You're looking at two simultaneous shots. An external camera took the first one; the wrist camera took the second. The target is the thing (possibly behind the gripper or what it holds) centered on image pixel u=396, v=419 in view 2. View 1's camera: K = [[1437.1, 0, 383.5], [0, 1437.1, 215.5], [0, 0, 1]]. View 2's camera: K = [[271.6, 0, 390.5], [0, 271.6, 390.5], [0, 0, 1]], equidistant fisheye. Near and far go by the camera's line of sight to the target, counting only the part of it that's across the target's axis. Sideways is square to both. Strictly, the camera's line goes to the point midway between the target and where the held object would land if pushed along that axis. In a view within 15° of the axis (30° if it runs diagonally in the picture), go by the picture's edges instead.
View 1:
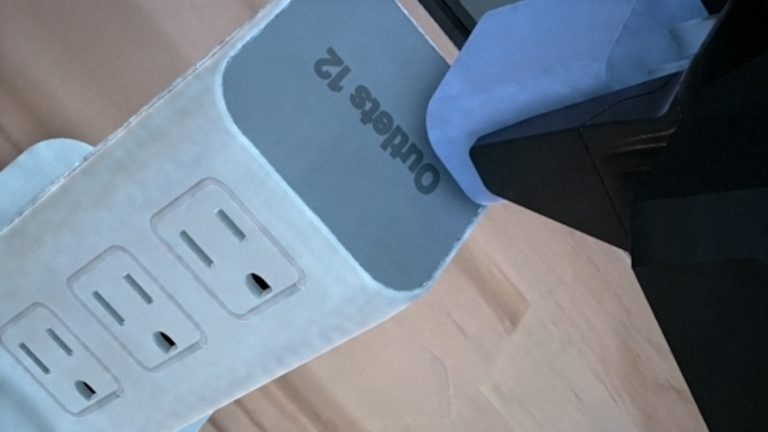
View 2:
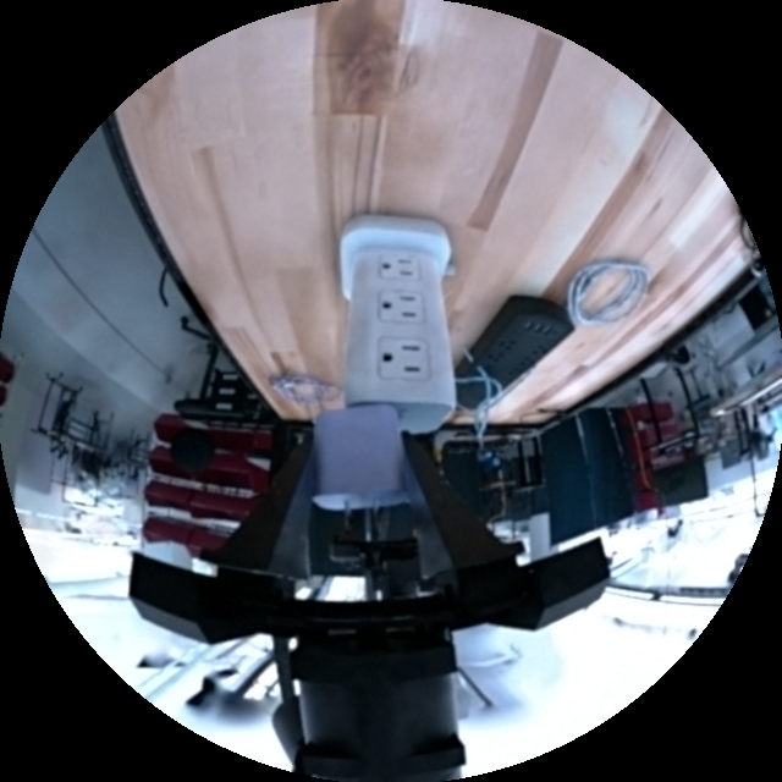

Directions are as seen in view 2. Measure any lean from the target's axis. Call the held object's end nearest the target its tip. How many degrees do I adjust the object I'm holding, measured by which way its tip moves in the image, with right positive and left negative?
4°
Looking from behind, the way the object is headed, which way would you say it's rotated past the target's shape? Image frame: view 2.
Counterclockwise.
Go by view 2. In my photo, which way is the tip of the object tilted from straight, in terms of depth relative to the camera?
Away from the camera
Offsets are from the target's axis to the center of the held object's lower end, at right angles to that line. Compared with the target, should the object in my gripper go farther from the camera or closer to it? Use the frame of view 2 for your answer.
It should go farther from the camera.
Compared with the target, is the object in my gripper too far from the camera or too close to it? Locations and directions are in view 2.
It's too close to the camera.
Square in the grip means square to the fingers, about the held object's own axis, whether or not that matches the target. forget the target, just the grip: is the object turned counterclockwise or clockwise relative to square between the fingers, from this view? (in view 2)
counterclockwise
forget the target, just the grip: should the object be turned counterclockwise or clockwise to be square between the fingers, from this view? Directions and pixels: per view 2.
clockwise
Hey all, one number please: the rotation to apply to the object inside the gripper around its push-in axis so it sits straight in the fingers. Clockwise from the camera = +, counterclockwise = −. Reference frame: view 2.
7°
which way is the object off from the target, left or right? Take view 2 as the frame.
left
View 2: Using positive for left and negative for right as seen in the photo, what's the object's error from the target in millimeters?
+21.9 mm
